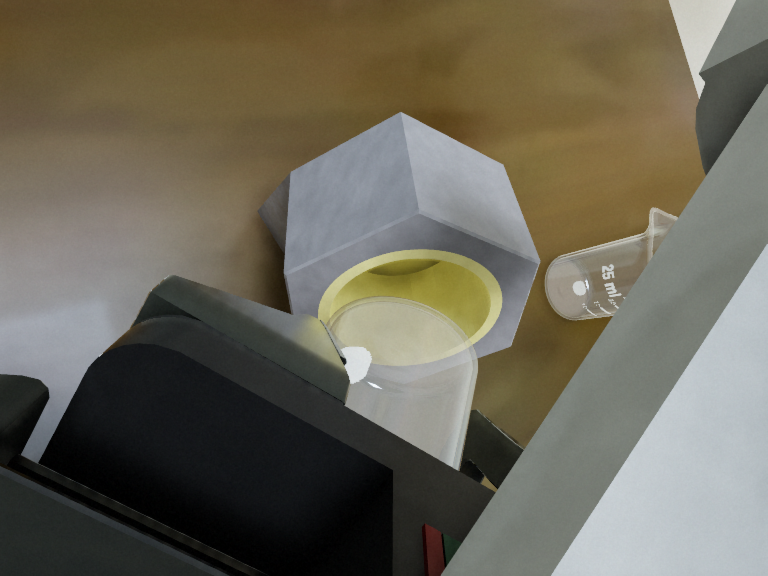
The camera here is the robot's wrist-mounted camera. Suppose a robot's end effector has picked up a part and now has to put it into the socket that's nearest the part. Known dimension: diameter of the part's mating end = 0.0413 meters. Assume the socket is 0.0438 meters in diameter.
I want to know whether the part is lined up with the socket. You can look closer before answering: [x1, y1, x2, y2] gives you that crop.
[270, 150, 610, 490]
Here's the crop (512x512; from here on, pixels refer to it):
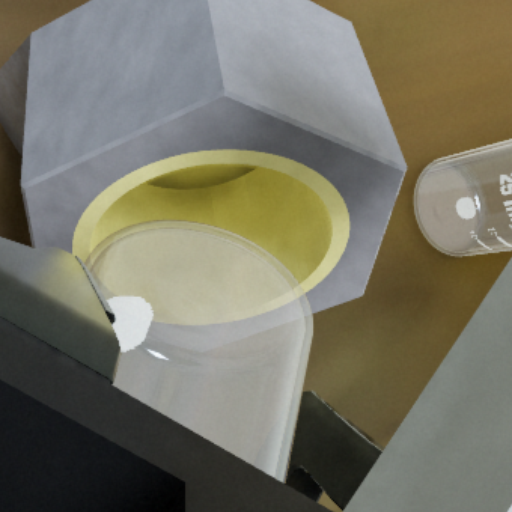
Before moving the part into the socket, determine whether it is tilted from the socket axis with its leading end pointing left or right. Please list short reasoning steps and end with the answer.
Leading end at (199, 293)
20 mm back along its center line: (168, 387)
If it were straight, that would be at (212, 395)
The difference has a component of 42.1 px left
At about 6.27 px/mm, that's 42.1 / 6.27 = 6.7 mm
Its rear end leans asin(6.7 / 20) = 20° that way, so its leading end points right
Answer: right
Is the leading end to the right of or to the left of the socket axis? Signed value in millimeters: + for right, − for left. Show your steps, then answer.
Leading end at (199, 293), socket at (211, 248)
Gap along the axis ≈ 7.5 mm
Pushed straight in, it lands at (195, 259)
Its miss has a component of 16.8 px left
Scale that way ≈ 5.51 px/mm
Offset = 16.8 / 5.51 = 3.0 mm
Answer: -3.0
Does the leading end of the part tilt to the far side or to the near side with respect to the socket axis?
far side
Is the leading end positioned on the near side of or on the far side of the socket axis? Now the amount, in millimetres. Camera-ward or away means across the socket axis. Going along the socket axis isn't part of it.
far side, 2.6 mm
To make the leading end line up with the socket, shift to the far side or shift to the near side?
near side
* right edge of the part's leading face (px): (309, 308)
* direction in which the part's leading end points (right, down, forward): [0.27, -0.68, 0.68]
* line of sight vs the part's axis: 52°
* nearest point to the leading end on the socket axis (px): (216, 282)
